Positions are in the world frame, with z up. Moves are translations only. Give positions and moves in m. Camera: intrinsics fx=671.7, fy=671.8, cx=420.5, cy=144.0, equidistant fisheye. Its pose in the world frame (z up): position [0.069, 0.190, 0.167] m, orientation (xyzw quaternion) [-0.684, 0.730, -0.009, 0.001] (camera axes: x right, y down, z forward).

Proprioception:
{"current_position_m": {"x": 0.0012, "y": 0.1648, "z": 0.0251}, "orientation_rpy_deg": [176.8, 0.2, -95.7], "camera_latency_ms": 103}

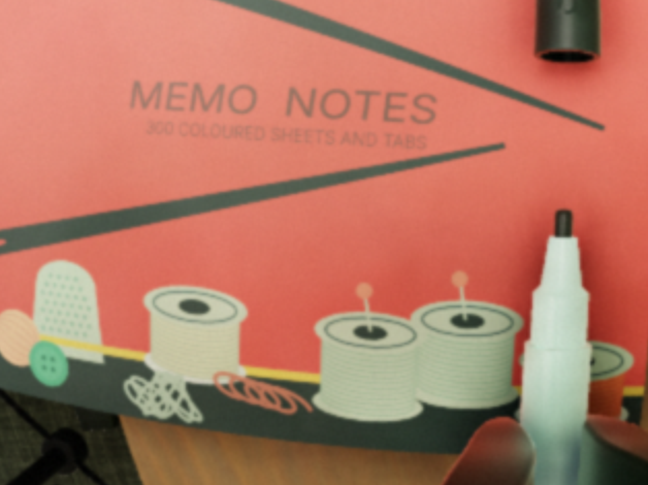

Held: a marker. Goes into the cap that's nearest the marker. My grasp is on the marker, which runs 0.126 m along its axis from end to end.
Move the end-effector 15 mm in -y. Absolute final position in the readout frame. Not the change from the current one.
{"x": 0.0012, "y": 0.1498, "z": 0.0251}
